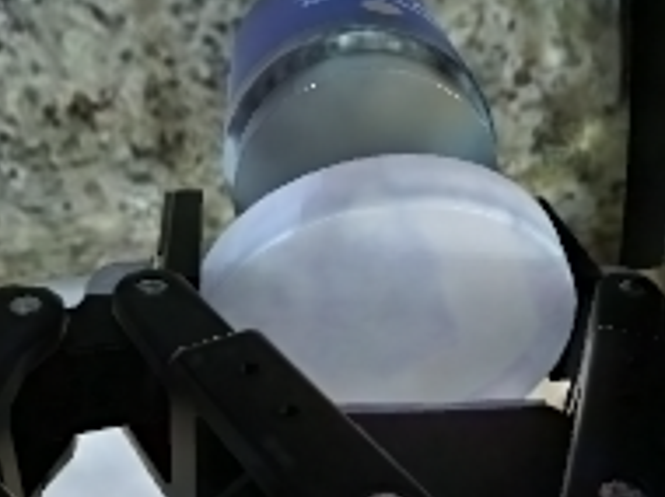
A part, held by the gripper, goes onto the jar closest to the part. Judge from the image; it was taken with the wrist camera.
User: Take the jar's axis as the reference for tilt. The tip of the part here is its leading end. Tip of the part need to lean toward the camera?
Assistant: No

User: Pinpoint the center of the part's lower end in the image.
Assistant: (380,305)

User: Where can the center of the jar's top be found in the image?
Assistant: (368,195)

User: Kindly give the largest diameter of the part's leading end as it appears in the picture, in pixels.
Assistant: 375

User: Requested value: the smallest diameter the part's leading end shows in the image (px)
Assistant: 256

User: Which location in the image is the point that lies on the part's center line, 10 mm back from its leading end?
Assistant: (388,348)

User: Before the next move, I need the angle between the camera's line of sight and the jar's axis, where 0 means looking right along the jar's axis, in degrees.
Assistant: 29

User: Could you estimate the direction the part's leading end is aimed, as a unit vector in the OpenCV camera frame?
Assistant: [-0.02, -0.63, 0.77]

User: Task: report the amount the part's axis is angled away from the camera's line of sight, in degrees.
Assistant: 47

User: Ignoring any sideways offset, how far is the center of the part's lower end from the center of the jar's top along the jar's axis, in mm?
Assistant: 39.4 mm

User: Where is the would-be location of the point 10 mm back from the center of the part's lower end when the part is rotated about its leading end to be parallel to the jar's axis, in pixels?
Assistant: (387,341)

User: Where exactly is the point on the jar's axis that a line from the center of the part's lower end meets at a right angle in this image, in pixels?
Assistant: (395,302)

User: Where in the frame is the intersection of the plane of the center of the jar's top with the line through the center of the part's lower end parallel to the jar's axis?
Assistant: (356,198)
